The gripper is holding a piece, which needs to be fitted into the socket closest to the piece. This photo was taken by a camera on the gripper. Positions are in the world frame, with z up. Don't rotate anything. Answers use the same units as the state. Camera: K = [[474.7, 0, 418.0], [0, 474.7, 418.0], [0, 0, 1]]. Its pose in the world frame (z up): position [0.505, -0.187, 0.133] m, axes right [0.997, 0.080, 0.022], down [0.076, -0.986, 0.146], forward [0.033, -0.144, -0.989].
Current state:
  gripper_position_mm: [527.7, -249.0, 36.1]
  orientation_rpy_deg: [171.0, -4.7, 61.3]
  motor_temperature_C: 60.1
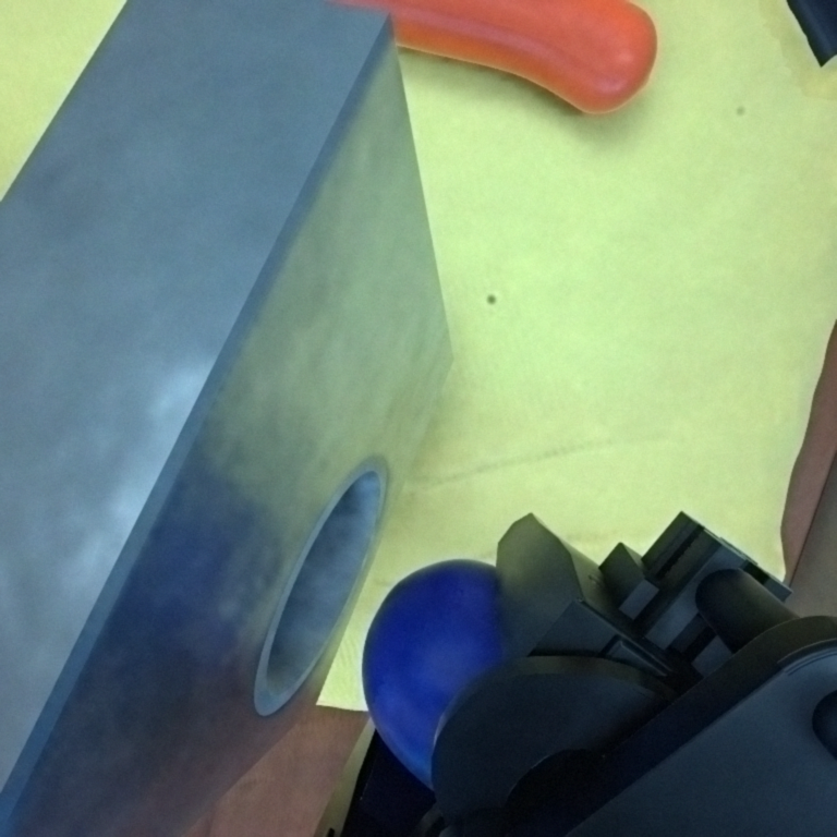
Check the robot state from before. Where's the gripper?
[527.7, -249.0, 36.1]
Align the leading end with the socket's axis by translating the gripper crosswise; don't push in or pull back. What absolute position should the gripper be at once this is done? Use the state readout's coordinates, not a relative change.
[526.7, -244.7, 42.7]
